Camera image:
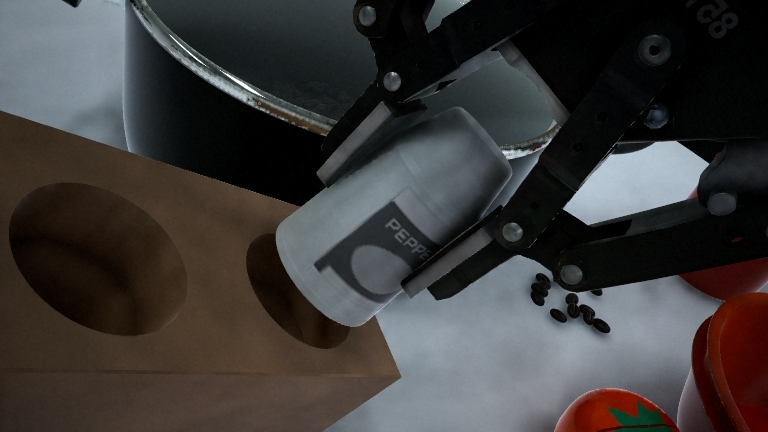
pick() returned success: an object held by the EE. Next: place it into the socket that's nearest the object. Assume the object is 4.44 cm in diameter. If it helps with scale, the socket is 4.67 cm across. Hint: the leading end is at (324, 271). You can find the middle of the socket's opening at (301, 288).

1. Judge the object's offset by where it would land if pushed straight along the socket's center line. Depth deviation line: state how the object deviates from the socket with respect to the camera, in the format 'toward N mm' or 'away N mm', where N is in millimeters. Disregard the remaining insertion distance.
away 3 mm

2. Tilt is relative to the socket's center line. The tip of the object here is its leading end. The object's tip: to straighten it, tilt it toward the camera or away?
Away, by 5°.

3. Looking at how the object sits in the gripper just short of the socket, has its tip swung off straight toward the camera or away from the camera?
Its tip has swung 5° toward the camera.
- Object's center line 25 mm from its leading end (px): (377, 228)
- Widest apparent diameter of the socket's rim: 136 px
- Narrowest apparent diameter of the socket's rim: 75 px
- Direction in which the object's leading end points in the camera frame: [-0.73, 0.61, 0.31]
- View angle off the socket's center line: 57°
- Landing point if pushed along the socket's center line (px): (305, 287)
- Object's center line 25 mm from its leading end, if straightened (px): (375, 229)
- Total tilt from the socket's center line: 5°
